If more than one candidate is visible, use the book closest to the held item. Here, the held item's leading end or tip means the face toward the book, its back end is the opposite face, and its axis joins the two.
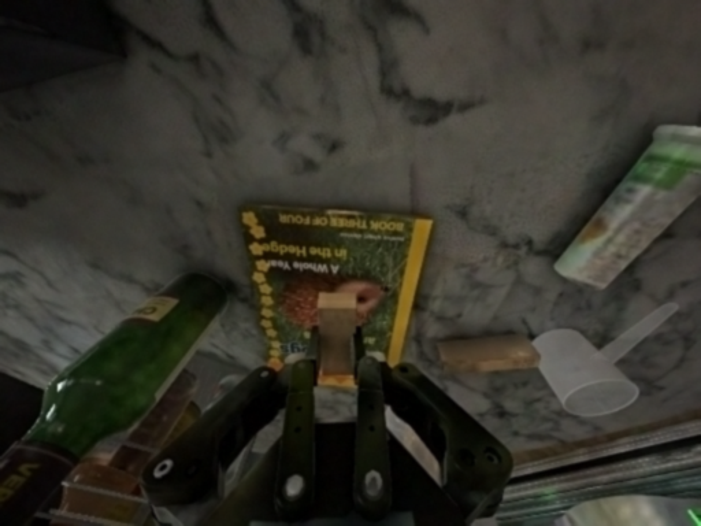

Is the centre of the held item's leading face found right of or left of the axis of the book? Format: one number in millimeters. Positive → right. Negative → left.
5.0
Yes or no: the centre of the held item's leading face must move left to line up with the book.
Yes
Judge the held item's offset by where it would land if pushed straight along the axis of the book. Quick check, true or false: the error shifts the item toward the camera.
True
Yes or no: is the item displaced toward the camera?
Yes
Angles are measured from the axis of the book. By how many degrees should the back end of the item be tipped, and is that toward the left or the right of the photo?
6°, toward the left.
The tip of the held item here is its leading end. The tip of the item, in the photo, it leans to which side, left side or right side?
left
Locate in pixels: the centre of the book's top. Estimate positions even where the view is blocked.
[333, 320]
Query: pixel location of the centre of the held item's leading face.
[337, 329]
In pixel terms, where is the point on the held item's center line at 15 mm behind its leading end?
[337, 345]
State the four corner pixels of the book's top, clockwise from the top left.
[237, 206], [434, 220], [392, 391], [272, 379]
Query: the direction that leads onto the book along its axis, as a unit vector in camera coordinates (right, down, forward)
[0.06, -0.51, 0.86]
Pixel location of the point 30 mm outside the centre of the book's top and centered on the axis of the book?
[328, 348]
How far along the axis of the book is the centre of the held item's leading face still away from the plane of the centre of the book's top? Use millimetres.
20.3 mm
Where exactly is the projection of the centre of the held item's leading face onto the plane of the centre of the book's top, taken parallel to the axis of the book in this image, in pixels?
[340, 311]
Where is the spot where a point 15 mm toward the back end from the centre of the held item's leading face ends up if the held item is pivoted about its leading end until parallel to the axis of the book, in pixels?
[335, 345]
